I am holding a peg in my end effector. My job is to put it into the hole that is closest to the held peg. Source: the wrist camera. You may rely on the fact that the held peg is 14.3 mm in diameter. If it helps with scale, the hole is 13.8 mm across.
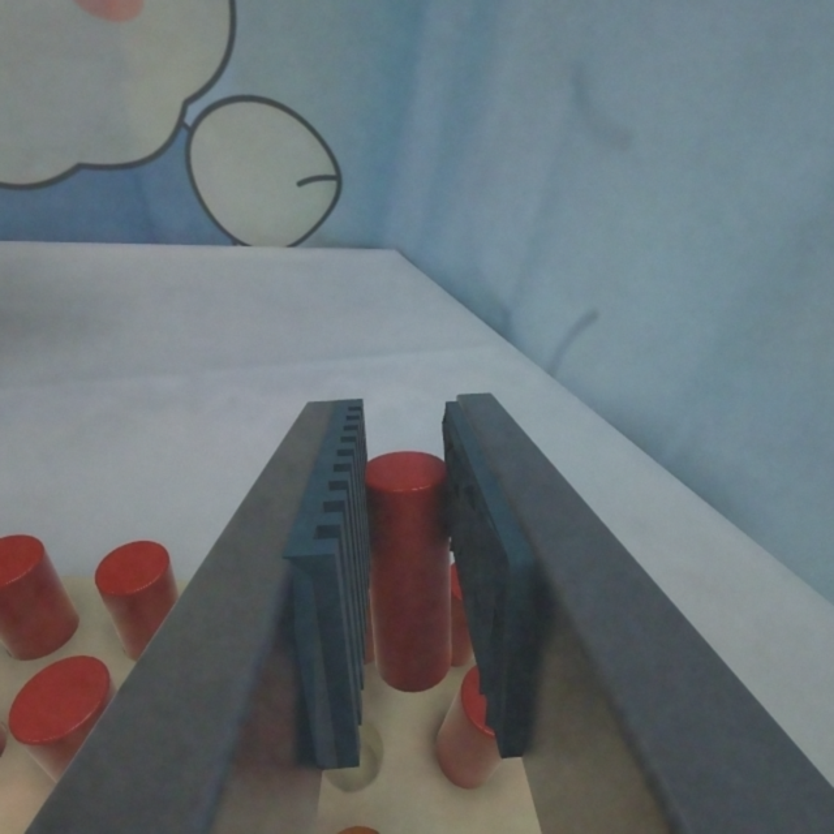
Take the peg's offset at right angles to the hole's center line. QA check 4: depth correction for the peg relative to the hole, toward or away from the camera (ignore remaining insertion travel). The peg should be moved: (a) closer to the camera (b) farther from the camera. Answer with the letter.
a
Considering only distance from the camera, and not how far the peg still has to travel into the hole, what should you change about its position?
Move it closer to the camera
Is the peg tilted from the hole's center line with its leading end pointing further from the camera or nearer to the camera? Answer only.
nearer
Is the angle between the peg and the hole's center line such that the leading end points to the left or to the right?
right
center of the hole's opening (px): (353,751)
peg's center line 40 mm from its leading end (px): (404,469)
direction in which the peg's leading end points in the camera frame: [0.03, 0.94, 0.33]
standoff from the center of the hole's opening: 3.6 cm
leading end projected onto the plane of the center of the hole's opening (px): (390,735)
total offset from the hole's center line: 0.9 cm
